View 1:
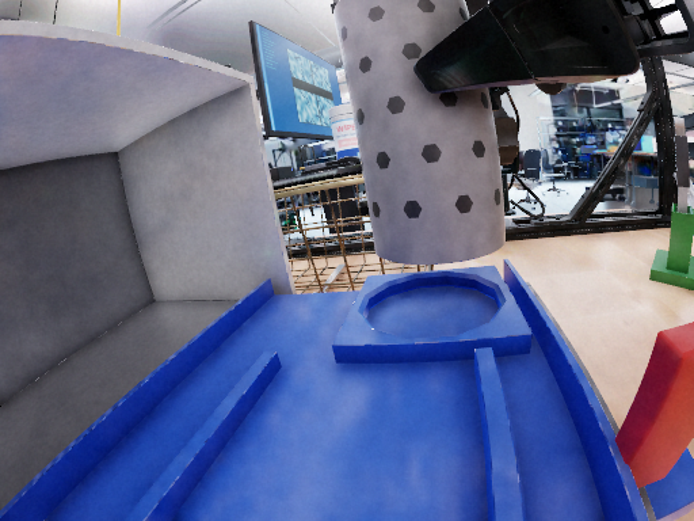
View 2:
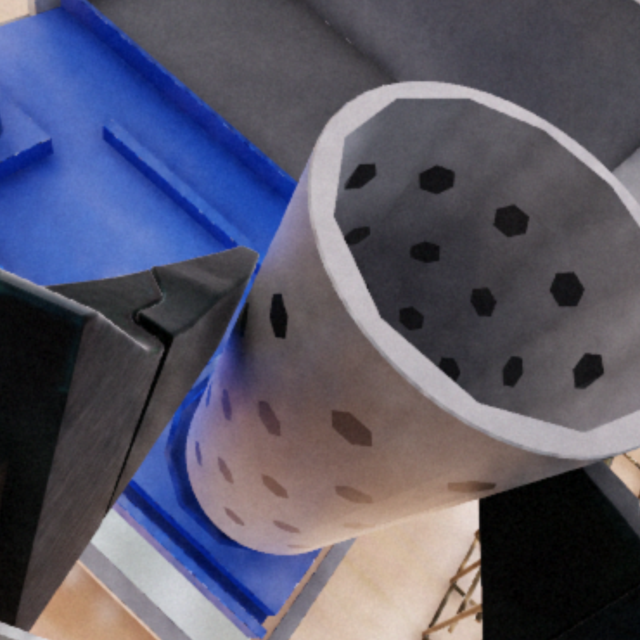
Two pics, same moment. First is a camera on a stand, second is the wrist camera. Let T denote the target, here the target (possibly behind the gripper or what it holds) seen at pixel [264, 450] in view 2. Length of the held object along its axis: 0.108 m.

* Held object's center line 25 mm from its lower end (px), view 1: (433, 185)
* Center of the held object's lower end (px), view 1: (440, 242)
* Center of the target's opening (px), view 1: (431, 297)
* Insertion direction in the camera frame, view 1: [0.17, 0.94, 0.28]
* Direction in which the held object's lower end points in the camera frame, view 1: [0.17, 0.95, 0.28]
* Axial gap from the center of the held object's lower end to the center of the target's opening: 24 mm

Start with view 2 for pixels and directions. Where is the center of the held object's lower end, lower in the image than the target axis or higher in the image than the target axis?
Lower

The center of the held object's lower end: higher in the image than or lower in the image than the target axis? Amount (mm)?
Lower, 7 mm
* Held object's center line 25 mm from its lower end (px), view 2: (309, 427)

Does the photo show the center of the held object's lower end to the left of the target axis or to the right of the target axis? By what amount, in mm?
0 mm
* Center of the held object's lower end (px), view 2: (282, 452)
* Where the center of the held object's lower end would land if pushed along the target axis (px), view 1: (444, 293)
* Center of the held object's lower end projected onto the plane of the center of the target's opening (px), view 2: (262, 471)
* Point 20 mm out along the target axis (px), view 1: (428, 256)
